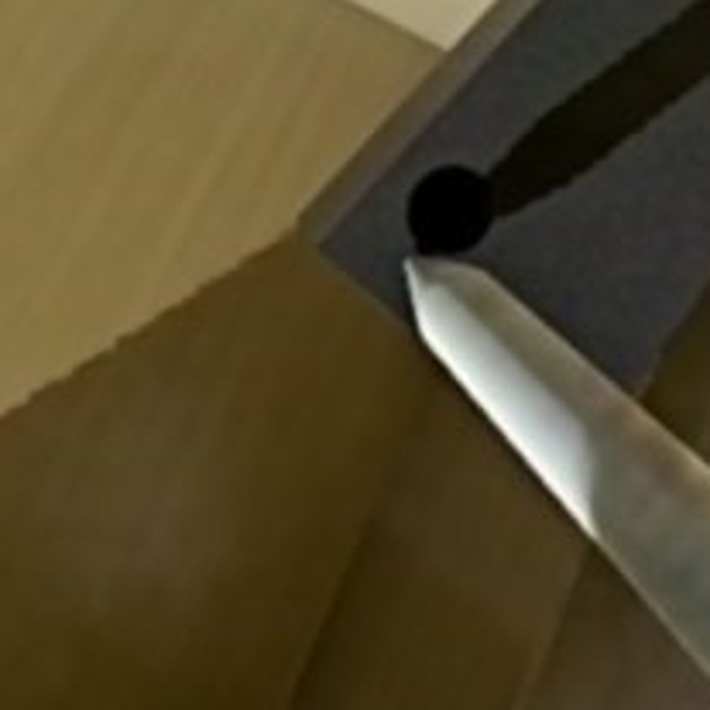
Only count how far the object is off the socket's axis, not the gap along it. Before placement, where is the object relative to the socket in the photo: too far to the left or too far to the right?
It's too far to the left.

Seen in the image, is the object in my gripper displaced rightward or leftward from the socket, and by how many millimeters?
Leftward, 5 mm

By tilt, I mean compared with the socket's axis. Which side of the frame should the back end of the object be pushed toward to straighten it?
Left

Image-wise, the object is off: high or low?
Low

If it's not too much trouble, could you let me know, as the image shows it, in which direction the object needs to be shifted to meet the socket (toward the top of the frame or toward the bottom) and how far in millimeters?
Toward the top of the frame, 6 mm

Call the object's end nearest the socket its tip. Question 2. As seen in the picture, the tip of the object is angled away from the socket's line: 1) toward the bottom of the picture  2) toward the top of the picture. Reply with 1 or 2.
2
